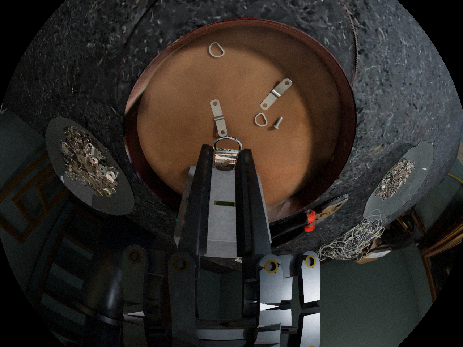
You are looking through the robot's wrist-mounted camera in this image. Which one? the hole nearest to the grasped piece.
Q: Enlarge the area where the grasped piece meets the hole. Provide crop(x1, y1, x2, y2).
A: crop(160, 100, 300, 240)
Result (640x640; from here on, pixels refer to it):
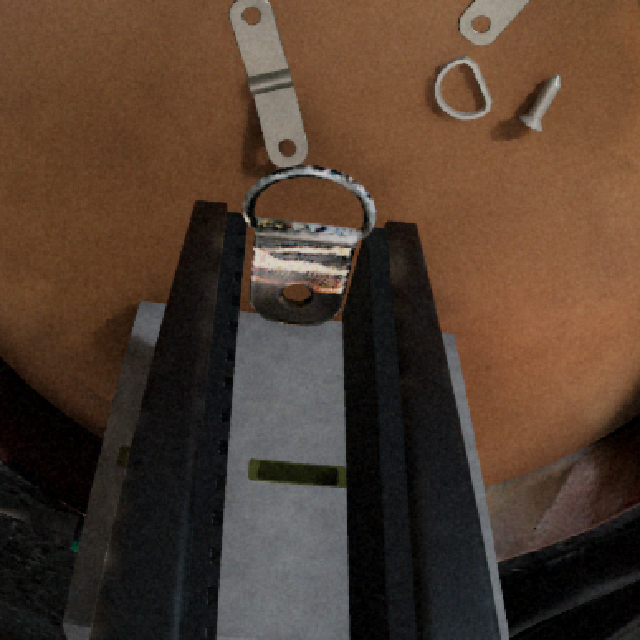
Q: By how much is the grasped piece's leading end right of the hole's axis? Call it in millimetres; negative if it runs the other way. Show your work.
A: Leading end at (292, 323), hole at (297, 473)
Gap along the axis ≈ 41.8 mm
Pushed straight in, it lands at (268, 484)
Its miss has a component of 27.5 px left
Scale that way ≈ 5.05 px/mm
Offset = 27.5 / 5.05 = 5.4 mm
Answer: -5.4
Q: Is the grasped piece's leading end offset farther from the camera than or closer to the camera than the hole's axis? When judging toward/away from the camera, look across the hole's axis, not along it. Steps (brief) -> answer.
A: Leading end at (292, 323), hole at (297, 473)
Gap along the axis ≈ 41.8 mm
Pushed straight in, it lands at (268, 484)
Its miss has a component of 15.5 px closer to the camera
Scale that way ≈ 3.96 px/mm
Offset = 15.5 / 3.96 = 3.9 mm
Answer: Closer
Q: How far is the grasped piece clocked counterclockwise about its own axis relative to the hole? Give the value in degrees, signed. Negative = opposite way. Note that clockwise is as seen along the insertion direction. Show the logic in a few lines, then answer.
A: Across its leading end, its midline runs from (259, 320) to (324, 327)
Matched to the hole, that would run from (259, 320) to (324, 326)
So it's rolled about 1° clockwise
Answer: -1
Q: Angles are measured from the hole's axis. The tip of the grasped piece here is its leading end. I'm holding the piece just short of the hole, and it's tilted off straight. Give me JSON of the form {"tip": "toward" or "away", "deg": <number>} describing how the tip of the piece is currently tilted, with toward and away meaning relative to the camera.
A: {"tip": "away", "deg": 7}
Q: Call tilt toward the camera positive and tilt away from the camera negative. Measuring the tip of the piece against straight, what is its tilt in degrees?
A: -7°
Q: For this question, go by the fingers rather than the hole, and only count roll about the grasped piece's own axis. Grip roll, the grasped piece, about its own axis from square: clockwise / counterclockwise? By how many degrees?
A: 2° clockwise
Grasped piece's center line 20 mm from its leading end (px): (307, 227)
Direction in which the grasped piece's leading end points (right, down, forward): [-0.14, 0.66, 0.74]
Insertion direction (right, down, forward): [-0.14, 0.74, 0.65]
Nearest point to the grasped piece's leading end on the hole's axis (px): (328, 314)
